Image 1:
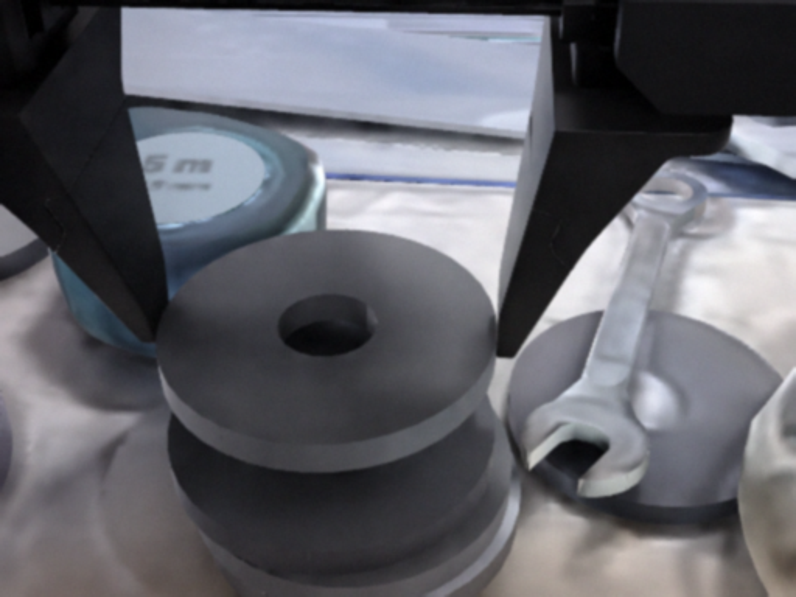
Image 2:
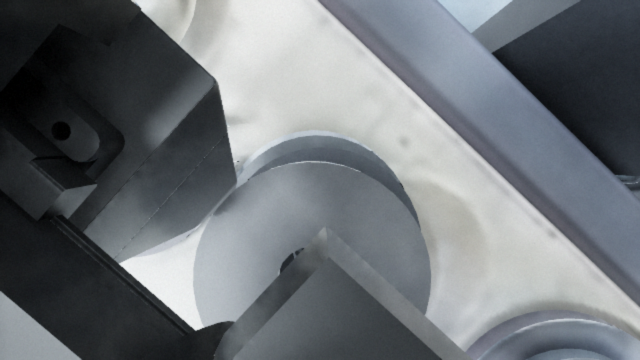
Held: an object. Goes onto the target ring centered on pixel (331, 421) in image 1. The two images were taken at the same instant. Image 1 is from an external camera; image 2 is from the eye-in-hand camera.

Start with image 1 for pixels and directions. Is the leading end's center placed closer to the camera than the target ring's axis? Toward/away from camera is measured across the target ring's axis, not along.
no
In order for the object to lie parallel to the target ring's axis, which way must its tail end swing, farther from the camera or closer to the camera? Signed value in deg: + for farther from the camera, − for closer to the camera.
-1
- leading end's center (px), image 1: [329, 350]
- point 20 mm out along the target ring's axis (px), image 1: [328, 356]
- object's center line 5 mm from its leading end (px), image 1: [327, 333]
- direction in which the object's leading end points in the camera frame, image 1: [0.02, 0.79, 0.61]
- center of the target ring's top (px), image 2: [322, 248]
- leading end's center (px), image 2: [312, 273]
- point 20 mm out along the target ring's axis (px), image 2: [323, 261]
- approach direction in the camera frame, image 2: [-0.01, -0.06, 1.00]
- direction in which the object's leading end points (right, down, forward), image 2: [-0.01, -0.08, 1.00]
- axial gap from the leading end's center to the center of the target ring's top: 16.3 mm
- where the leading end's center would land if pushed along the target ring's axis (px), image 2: [312, 261]
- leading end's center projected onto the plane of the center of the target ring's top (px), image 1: [332, 403]
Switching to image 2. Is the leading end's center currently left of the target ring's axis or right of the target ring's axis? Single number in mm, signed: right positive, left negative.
-3.4
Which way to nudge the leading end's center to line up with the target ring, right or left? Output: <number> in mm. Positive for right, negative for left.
3.4
